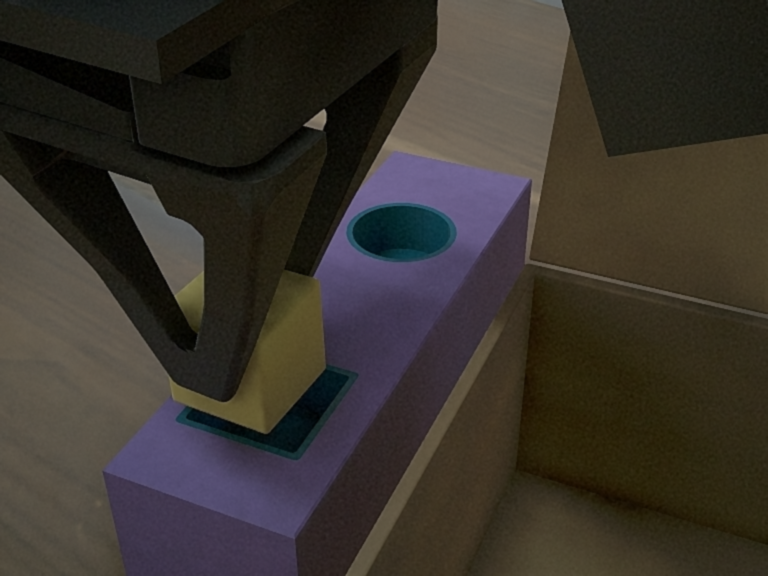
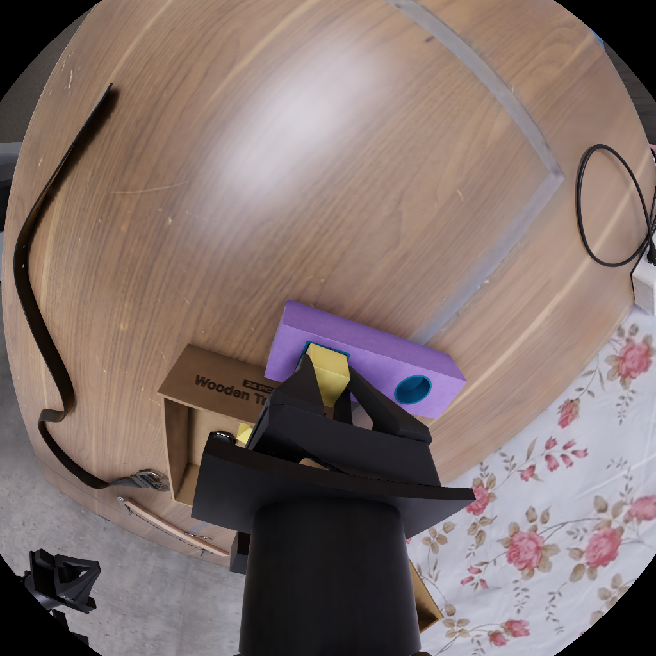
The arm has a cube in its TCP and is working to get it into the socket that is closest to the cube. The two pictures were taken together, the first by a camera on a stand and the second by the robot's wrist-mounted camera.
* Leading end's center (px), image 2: (320, 363)
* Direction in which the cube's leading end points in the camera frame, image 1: [0.02, 0.82, 0.57]
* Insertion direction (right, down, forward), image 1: [0.00, 0.81, 0.58]

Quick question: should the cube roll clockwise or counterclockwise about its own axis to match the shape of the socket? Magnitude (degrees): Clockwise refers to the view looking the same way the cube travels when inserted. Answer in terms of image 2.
4 degrees counterclockwise

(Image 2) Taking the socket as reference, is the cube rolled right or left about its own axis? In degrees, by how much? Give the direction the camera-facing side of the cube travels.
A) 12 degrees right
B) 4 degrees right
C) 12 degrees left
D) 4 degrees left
B
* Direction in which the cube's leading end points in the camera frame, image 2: [-0.06, -0.47, 0.88]

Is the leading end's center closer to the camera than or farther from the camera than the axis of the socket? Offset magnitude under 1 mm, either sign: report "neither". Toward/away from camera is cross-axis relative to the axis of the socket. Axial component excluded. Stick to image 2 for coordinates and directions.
Closer

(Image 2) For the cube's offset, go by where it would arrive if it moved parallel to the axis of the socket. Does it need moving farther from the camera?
Yes.
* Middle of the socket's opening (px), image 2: (321, 365)
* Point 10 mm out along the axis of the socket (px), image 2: (321, 374)

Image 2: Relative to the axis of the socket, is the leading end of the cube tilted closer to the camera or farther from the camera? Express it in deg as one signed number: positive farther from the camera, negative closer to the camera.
1
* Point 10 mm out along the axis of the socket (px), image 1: (266, 363)
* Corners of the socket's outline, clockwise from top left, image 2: (308, 343), (347, 355), (332, 384), (295, 374)
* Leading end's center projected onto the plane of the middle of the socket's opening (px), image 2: (320, 360)
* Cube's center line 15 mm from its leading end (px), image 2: (321, 377)
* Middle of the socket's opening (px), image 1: (269, 396)
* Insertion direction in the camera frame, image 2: [-0.04, -0.49, 0.87]
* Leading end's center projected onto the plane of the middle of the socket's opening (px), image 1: (252, 396)
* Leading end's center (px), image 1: (250, 384)
